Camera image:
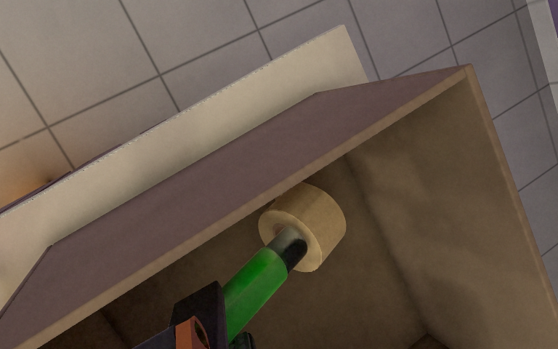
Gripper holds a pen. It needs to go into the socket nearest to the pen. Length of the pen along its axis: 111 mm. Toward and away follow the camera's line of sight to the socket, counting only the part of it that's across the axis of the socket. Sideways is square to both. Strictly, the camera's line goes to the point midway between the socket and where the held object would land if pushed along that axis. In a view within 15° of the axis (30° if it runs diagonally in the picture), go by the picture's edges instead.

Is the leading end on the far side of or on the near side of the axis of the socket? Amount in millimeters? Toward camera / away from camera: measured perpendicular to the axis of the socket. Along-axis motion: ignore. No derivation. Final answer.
11.7 mm to the near side
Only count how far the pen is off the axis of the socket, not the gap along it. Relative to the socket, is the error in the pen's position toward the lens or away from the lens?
Toward the lens
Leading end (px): (297, 238)
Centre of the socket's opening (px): (288, 242)
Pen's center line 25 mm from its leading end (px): (268, 269)
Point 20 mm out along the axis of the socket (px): (266, 265)
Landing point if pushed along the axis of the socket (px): (299, 236)
